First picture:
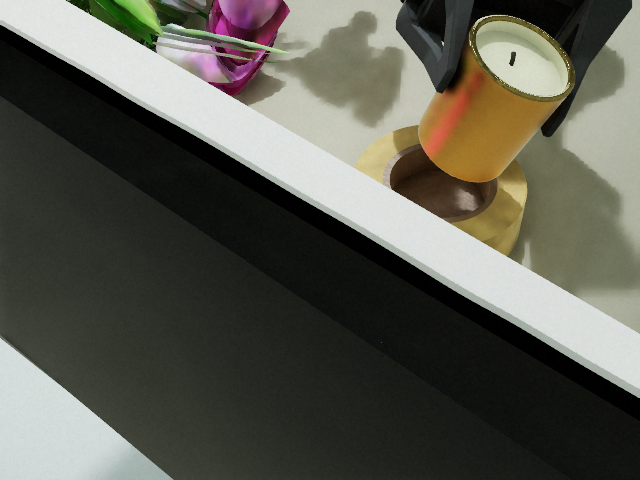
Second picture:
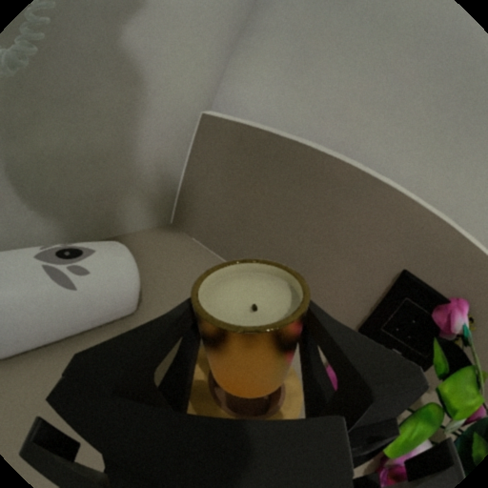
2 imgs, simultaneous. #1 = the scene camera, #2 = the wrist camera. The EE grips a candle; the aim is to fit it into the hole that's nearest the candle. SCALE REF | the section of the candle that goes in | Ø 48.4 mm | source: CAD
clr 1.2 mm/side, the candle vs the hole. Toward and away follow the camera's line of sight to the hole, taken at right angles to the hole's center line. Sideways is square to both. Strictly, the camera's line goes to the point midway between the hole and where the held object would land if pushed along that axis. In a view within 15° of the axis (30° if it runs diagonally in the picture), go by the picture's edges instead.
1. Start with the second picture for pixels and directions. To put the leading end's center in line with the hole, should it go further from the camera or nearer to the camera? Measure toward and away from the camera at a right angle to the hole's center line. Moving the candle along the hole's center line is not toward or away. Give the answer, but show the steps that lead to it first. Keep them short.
The second picture: leading end at [250, 366], hole at [248, 384]
The first picture: leading end at [460, 146], hole at [439, 180]
Let g be the gap along the axis, d the offset away from the second picture's camera, and s the offset to the right in the second picture
s ≈ -6.6 mm
In the second picture it looks 9.5 mm out along the axis: 0.55 g + 0.84 d + 0.03 s = 9.5
In the first picture it looks 17.7 mm out along the axis: 0.71 g - 0.6 d + 0.36 s = 17.7
Solving: g = 24.5 mm, d = -4.5 mm
Answer: further

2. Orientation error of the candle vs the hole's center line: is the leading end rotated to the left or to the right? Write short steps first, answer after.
Leading end at [250, 366]
50 mm back along its center line: [250, 308]
If it were straight, that would be at [287, 314]
The difference has a component of 32.2 px to the left
At about 2.09 px/mm, that's 32.2 / 2.09 = 15.4 mm
Its rear end leans asin(15.4 / 50) = 18° that way, so its leading end points to the right
Answer: right

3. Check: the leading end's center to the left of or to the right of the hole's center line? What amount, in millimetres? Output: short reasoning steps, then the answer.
Leading end at [250, 366], hole at [248, 384]
Gap along the axis ≈ 24.5 mm
Pushed straight in, it lands at [237, 382]
Its miss has a component of 9.3 px to the left
Scale that way ≈ 1.41 px/mm
Offset = 9.3 / 1.41 = 6.6 mm
Answer: 6.6 mm left
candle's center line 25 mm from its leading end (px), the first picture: [484, 112]
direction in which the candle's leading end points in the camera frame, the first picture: [-0.34, 0.57, 0.75]
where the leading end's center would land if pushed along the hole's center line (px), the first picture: [455, 182]
